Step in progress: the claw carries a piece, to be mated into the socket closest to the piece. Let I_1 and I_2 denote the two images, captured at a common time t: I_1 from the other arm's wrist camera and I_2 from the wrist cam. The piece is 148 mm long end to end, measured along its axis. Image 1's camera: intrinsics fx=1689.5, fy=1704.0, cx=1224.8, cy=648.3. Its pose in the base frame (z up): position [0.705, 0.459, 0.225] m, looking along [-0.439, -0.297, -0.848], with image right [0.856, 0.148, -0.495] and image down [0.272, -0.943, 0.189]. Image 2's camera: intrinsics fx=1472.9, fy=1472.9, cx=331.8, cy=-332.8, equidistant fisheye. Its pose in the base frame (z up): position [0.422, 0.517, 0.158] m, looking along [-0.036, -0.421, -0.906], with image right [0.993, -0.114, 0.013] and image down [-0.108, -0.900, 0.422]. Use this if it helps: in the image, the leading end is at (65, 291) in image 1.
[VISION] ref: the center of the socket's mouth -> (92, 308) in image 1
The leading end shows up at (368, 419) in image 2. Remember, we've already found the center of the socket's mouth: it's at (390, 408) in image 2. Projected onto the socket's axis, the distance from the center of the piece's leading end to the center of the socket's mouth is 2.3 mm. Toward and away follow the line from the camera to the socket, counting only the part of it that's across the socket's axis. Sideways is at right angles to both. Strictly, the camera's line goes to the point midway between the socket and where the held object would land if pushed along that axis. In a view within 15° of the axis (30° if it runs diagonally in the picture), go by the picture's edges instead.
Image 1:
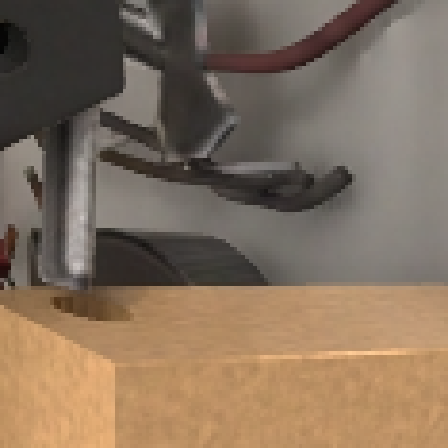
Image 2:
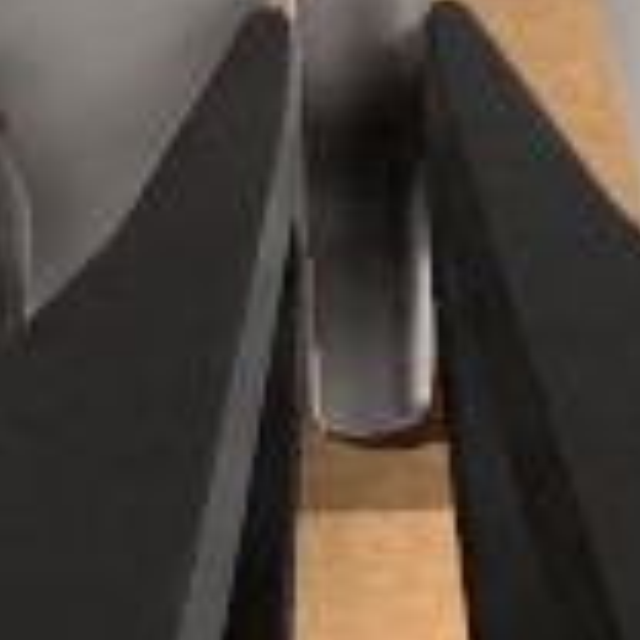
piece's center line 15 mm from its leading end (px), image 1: (68, 195)
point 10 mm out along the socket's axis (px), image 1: (92, 246)
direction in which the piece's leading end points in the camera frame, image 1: [-0.24, 0.93, 0.29]
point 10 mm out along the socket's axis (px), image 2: (390, 343)
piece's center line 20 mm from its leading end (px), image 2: (363, 271)
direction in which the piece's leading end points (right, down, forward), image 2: [0.04, 0.92, 0.38]
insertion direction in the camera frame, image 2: [0.03, 0.91, 0.42]
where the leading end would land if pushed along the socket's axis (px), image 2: (368, 434)
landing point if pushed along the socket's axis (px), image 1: (65, 305)
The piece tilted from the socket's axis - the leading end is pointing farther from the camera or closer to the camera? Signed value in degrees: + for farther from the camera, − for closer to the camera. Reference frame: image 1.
-2
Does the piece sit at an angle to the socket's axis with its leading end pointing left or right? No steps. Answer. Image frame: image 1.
left
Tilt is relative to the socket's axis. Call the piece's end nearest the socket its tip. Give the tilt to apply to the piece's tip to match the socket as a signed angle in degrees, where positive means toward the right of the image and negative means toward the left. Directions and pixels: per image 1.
+2°
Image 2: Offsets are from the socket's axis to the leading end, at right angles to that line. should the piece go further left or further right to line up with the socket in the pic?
further right
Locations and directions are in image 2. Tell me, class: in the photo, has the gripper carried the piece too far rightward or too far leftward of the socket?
It has carried it too far leftward.
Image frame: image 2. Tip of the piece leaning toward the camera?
Yes
